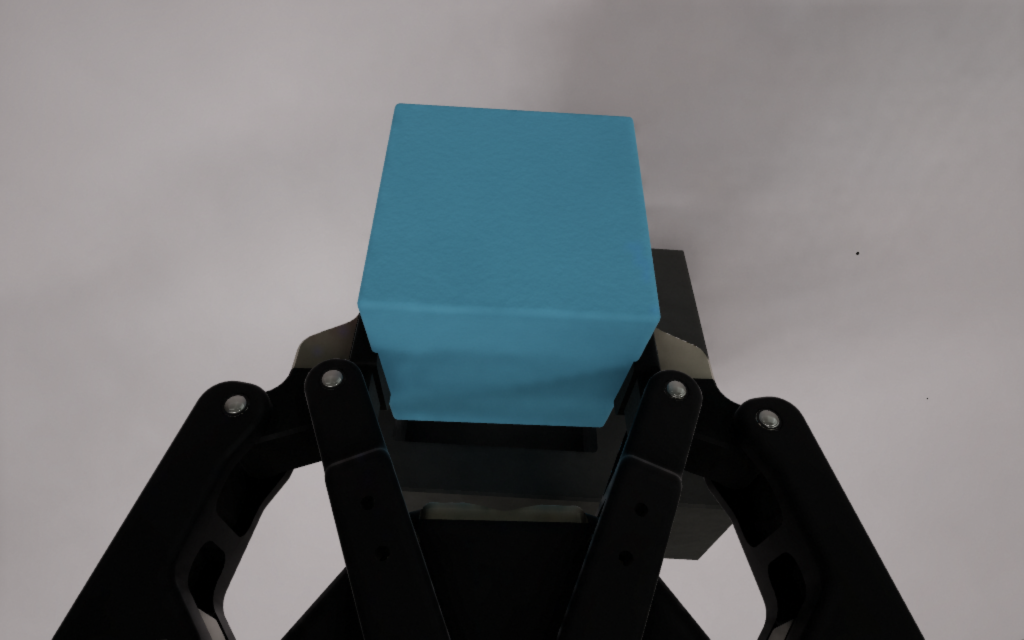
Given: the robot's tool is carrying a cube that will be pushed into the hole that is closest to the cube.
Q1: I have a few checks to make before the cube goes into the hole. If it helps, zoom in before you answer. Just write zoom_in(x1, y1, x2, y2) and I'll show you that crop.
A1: zoom_in(320, 60, 820, 560)
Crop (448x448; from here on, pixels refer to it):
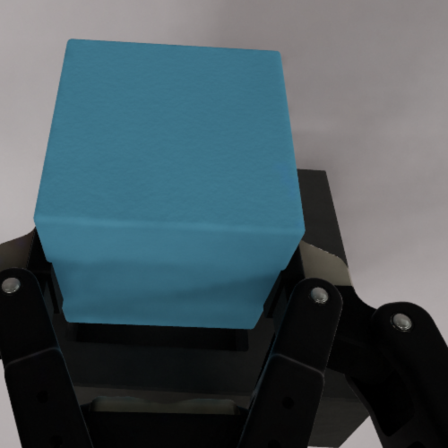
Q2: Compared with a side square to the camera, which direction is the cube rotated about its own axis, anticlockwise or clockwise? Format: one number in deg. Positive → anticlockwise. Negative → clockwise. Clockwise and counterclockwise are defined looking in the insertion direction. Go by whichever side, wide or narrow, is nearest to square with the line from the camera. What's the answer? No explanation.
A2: 2
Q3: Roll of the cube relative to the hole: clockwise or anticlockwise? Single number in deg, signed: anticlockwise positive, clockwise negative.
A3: 1
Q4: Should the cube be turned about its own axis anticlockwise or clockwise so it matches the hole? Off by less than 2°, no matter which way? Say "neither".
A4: neither
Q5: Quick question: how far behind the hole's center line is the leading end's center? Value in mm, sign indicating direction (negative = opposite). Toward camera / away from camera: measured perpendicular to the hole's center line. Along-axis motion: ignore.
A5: -4
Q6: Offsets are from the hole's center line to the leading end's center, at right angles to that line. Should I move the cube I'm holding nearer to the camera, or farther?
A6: I should move it farther.
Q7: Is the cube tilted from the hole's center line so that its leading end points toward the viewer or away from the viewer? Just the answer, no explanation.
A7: away
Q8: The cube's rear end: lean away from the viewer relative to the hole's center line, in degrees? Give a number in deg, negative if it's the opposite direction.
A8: -9
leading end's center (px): x=163, y=244
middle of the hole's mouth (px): x=161, y=270
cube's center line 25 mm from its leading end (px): x=166, y=203
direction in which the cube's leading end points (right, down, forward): [-0.06, 0.52, 0.85]
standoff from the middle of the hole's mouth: 20 mm
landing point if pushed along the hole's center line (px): x=160, y=278
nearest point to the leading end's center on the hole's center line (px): x=163, y=236
